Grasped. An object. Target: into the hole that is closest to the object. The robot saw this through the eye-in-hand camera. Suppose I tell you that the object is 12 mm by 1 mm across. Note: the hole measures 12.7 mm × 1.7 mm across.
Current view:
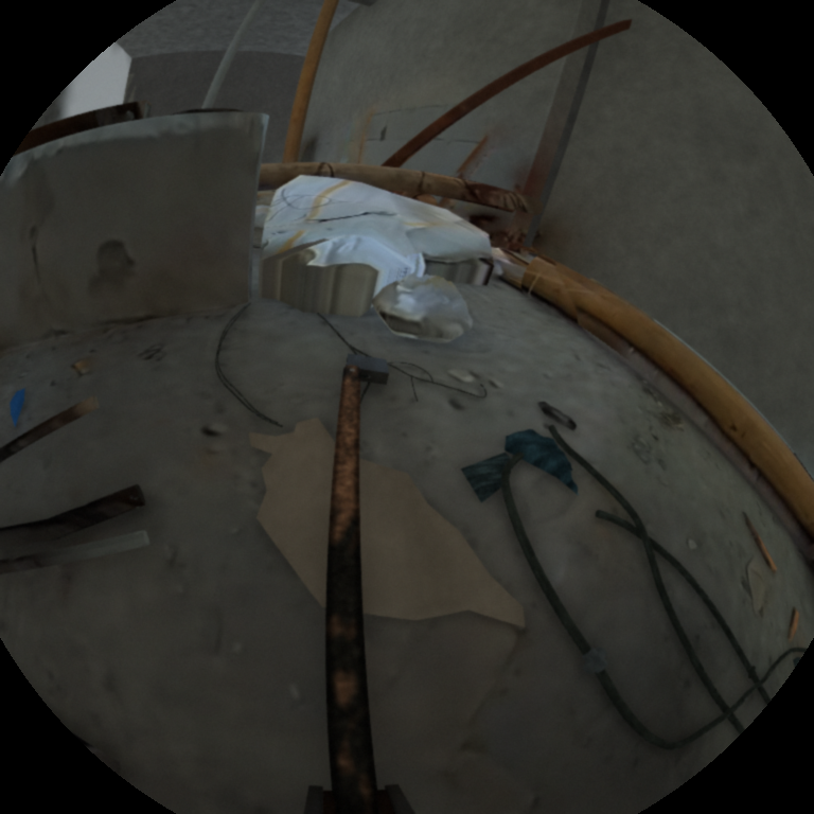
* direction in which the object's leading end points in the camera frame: [-0.11, -0.57, 0.81]
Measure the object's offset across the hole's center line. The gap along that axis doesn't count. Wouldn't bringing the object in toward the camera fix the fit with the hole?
No
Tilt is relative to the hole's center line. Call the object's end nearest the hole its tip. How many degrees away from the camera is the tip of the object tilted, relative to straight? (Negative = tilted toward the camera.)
-6°
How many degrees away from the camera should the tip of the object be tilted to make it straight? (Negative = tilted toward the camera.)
6°
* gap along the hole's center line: 2.0 mm
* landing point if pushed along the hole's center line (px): [352, 364]
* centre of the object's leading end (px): [352, 365]
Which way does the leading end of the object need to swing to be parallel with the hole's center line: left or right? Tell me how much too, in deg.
left, 1°
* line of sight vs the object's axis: 28°
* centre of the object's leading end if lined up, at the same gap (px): [359, 376]
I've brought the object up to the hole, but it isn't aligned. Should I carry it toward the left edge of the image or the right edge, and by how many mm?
The right edge, 5.3 mm
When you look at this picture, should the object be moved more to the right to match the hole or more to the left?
right
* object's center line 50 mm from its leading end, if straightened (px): [351, 398]
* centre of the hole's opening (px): [359, 375]
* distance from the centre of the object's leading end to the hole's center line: 9.9 mm
